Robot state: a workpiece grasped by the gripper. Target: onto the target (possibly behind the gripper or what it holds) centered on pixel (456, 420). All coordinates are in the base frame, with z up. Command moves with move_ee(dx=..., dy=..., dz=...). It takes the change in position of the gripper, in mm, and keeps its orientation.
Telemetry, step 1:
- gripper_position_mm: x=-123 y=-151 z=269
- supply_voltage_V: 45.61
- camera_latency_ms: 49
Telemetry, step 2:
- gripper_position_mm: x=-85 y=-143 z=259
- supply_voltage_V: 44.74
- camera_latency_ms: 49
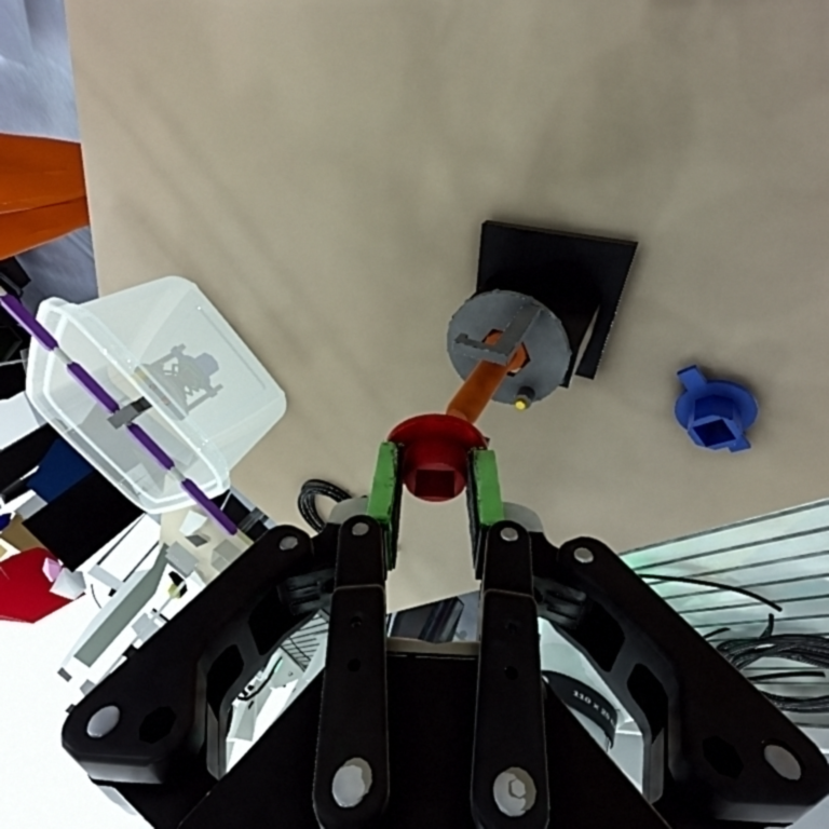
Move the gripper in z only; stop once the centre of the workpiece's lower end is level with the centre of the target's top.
move_ee(dx=0, dy=0, dz=-21)
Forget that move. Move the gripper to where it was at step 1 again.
move_ee(dx=-38, dy=-8, dz=10)
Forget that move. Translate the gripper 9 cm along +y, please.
move_ee(dx=0, dy=90, dz=0)
